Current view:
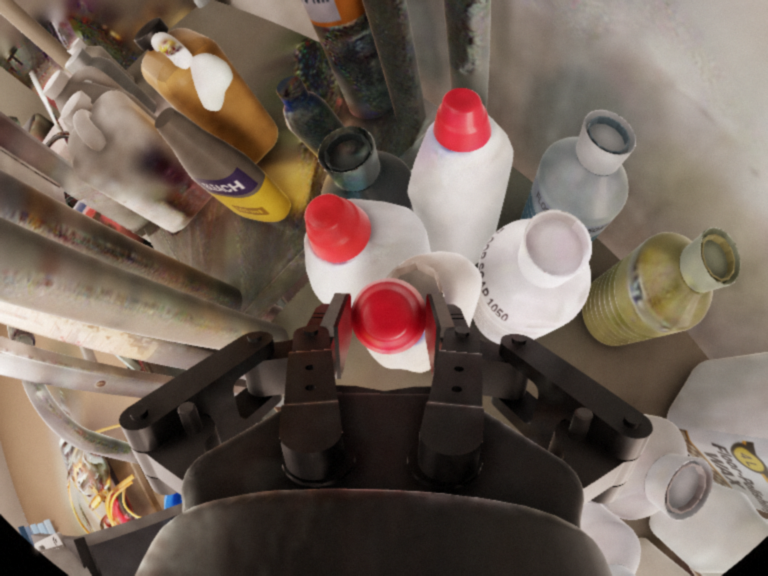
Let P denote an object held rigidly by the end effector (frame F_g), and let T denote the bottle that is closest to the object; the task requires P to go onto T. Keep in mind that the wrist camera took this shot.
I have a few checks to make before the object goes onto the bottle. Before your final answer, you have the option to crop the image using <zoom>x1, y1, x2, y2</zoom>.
<zoom>280, 220, 470, 410</zoom>
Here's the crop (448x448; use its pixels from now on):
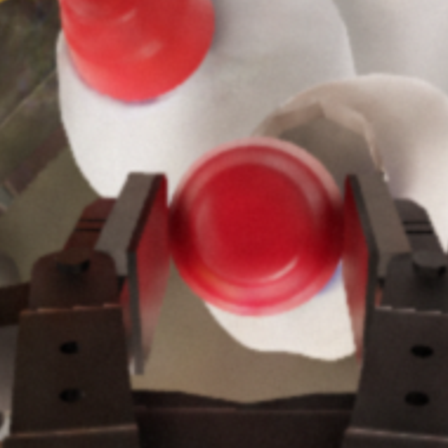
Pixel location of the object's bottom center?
[256, 226]
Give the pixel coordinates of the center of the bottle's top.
[313, 163]
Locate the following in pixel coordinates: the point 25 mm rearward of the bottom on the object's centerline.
[251, 225]
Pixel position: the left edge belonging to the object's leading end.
[167, 229]
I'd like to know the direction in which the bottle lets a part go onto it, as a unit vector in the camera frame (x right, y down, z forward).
[0.19, 0.23, 0.95]
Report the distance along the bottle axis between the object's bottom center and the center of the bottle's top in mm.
Hard to tell when looking along the axis: about 0 to 8 mm. A side view would settle it.
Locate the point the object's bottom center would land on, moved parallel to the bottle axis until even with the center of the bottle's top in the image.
[259, 229]
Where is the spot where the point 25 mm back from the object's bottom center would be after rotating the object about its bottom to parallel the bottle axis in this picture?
[229, 203]
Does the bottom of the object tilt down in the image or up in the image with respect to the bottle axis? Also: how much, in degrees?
up, 9 degrees
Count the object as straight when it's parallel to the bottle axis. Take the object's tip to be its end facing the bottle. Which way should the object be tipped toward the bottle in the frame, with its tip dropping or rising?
dropping
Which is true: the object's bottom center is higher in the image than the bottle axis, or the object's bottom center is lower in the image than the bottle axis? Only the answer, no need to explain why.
lower
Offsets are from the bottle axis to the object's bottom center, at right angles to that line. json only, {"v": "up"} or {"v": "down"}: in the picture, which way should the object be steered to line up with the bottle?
{"v": "up"}
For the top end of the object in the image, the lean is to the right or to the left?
right
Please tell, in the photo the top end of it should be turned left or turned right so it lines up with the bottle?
left
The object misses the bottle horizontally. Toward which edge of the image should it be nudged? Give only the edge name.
right
